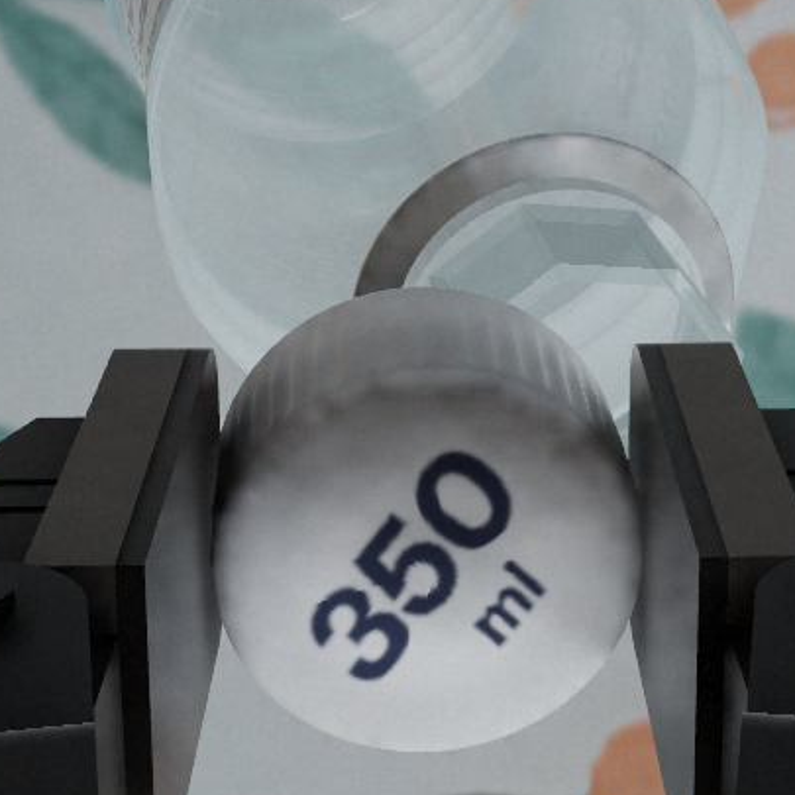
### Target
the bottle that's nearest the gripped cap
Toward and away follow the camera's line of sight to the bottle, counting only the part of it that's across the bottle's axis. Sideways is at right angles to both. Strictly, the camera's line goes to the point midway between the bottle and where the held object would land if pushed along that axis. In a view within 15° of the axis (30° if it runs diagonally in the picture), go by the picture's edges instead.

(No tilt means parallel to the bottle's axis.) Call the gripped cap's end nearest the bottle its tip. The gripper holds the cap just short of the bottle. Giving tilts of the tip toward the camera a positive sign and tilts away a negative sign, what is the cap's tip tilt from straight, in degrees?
-6°

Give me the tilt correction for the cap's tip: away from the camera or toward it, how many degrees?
Toward the camera, 6°

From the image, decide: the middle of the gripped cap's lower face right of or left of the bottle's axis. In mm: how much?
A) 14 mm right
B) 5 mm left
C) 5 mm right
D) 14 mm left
D

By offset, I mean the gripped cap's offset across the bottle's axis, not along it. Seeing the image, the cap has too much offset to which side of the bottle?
The left

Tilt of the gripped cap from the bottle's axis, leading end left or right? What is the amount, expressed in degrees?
5 degrees right

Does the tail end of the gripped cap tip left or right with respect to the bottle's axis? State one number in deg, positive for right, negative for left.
-5
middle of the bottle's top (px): [591, 403]
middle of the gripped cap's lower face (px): [418, 472]
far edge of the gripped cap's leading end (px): [492, 634]
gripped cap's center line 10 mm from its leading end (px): [427, 539]
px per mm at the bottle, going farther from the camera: 11.2
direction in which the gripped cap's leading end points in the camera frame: [-0.10, -0.30, 0.95]
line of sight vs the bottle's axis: 33 degrees
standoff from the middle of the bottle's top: 4 mm
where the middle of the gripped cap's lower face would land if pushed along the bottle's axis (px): [408, 445]
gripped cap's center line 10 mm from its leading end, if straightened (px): [445, 545]
